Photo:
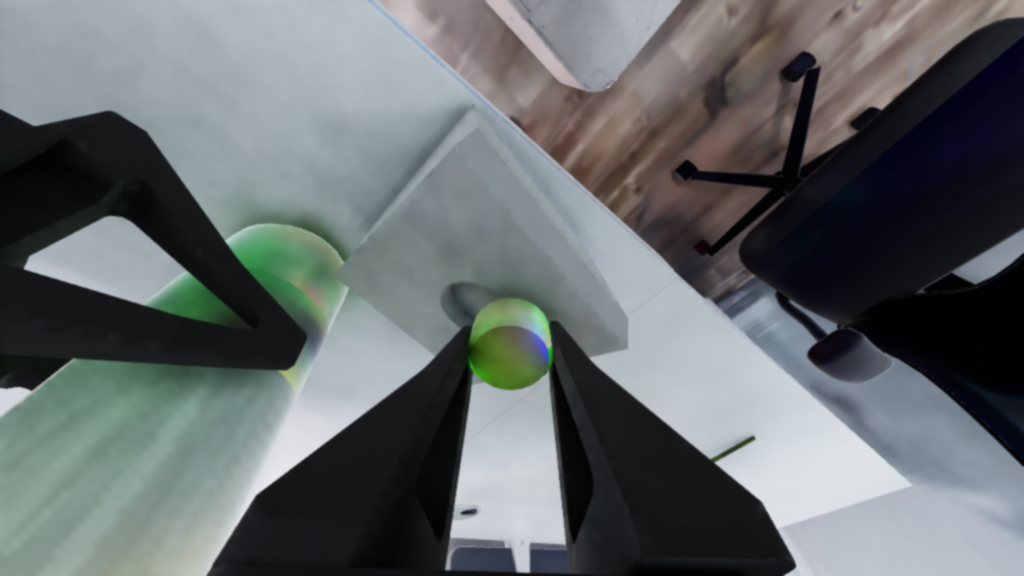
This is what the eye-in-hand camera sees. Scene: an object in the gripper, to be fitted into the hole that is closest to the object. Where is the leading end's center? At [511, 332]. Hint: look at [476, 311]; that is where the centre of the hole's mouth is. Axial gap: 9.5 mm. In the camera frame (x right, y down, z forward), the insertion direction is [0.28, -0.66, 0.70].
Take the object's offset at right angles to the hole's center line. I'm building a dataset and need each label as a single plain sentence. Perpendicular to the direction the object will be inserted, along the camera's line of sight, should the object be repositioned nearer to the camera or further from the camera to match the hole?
It should be repositioned further from the camera.
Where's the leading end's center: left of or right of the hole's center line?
Right
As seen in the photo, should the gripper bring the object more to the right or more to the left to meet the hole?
It should bring it more to the left.
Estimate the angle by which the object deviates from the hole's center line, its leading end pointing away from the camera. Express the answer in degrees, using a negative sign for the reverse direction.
23
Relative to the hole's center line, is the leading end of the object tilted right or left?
Left
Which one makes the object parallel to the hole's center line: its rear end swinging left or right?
Left
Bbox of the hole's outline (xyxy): [440, 281, 515, 337]
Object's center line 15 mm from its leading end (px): [510, 355]
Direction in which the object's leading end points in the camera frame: [0.02, -0.40, 0.91]
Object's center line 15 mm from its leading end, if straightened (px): [499, 364]
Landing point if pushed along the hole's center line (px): [517, 315]
